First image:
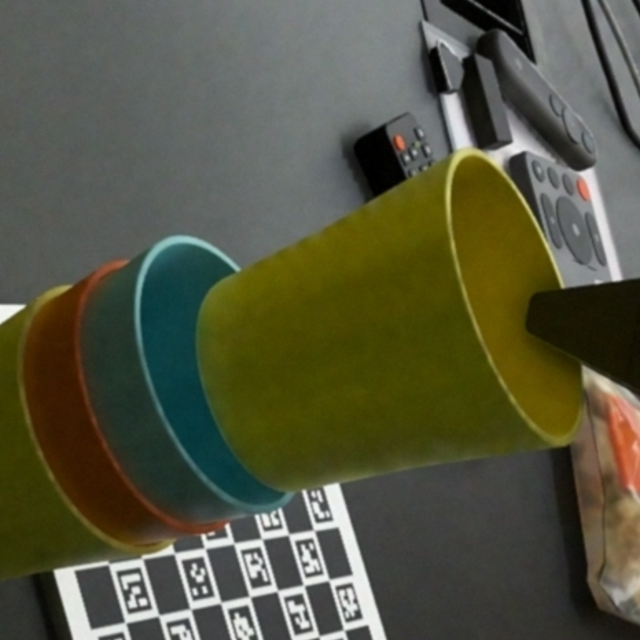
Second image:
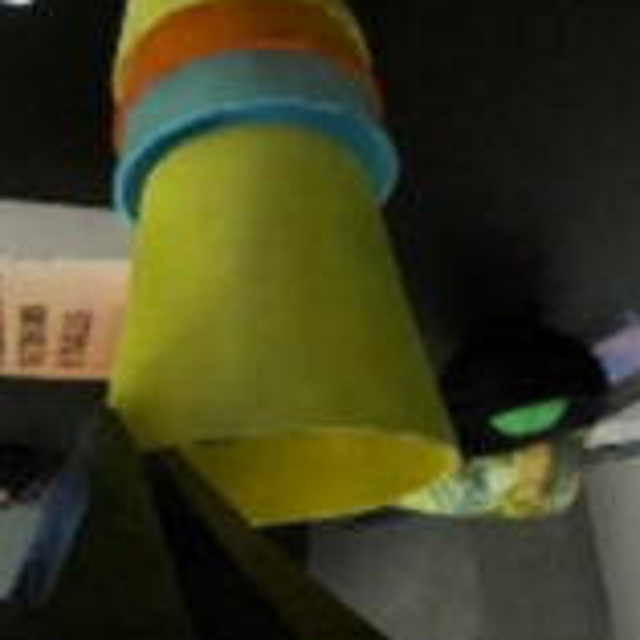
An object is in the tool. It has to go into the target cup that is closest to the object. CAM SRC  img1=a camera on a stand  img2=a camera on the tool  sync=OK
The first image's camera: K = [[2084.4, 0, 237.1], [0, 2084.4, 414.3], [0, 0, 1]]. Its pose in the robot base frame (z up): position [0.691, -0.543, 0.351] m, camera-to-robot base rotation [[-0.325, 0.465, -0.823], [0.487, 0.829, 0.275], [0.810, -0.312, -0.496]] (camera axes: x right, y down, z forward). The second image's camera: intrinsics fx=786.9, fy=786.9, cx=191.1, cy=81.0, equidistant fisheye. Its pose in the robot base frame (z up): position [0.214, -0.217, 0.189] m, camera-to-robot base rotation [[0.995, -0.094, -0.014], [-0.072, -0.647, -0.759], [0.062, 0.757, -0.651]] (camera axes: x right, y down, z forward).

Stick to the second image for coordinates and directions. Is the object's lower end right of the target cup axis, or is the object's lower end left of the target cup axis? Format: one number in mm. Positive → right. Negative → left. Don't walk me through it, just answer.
-0.2
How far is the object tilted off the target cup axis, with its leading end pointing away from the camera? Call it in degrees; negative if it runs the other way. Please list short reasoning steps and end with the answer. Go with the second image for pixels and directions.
If it were straight, the object would be seen about 58° from end-on
It's seen about 54° from end-on
Its rear end leans 58 - 54 = 4° towards the camera, so its leading end points away from the camera
Answer: +4
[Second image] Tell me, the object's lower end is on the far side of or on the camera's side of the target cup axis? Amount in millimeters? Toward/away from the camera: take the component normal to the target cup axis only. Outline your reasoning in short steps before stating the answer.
The second image: leading end at (255, 188), target cup at (257, 192)
The first image: leading end at (248, 389), target cup at (225, 372)
Let g be the gap along the axis, d the offset away from the second image's camera, and s the offset to the right in the second image
s ≈ -0.2 mm
In the second image it looks -1.1 mm out along the axis: 0.85 g + 0.53 d = -1.1
In the first image it looks 6.5 mm across the axis (down is positive): -0.93 d + 0.36 s = 6.5
Solving: g = 3.1 mm, d = -7.1 mm
Answer: 7.1 mm to the camera's side
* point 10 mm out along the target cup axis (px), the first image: (255, 360)
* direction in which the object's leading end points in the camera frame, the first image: [-0.85, 0.29, 0.44]
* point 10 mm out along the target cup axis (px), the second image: (261, 223)
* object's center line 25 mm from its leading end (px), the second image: (262, 270)
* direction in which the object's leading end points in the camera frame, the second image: [-0.01, -0.72, 0.69]
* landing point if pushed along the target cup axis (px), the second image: (254, 178)
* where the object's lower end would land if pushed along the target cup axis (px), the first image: (239, 393)
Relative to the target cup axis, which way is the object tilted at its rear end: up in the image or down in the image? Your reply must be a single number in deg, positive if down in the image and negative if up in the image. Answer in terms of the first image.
+2
